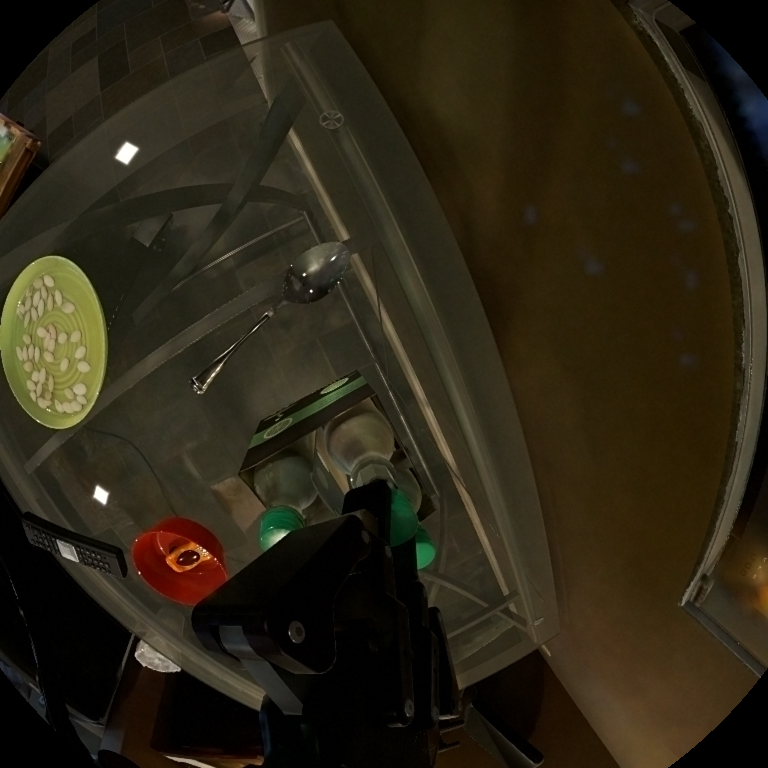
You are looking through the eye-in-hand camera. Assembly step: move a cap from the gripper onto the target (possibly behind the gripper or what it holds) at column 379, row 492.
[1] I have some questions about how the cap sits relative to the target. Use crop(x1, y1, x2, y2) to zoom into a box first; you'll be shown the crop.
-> crop(330, 460, 430, 560)
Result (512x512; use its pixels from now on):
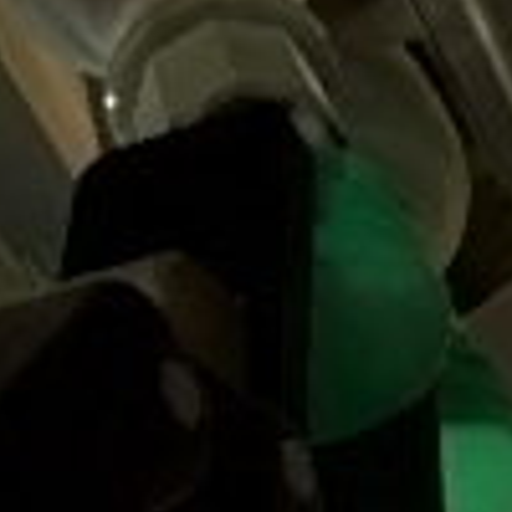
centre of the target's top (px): [251, 165]
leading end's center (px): [284, 246]
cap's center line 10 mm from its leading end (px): [308, 310]
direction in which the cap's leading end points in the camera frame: [-0.22, -0.30, 0.93]
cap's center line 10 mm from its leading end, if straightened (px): [307, 304]
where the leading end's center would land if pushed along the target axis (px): [266, 200]
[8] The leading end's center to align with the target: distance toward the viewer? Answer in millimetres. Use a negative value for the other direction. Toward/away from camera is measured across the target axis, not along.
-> 5
